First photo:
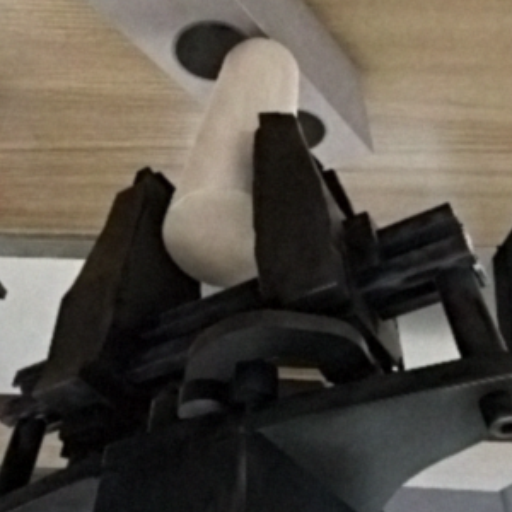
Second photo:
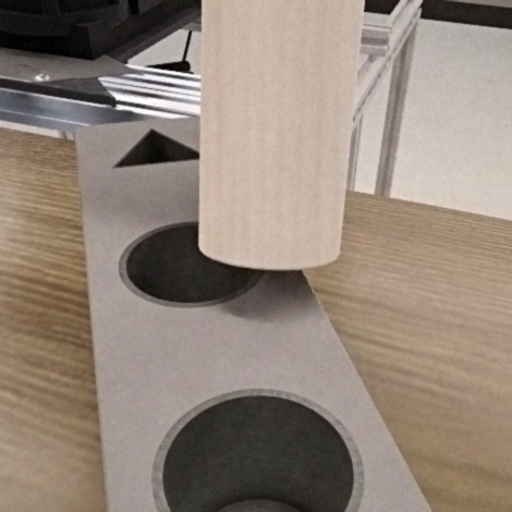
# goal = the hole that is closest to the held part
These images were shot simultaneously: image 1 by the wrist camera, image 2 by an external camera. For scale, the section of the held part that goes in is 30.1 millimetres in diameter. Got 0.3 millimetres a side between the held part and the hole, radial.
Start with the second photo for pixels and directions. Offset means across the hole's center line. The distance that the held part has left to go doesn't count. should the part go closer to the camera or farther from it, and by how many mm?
farther from the camera, 9 mm
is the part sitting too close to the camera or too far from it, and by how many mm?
too close to the camera, 9 mm
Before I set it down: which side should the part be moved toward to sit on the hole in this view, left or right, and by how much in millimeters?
Left, 17 millimeters
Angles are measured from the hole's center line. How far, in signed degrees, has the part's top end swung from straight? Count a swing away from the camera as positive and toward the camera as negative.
+19°
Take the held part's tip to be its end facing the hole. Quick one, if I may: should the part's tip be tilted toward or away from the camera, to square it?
Away
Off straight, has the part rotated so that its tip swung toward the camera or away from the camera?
Toward the camera
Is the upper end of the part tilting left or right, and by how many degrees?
Right, 4 degrees
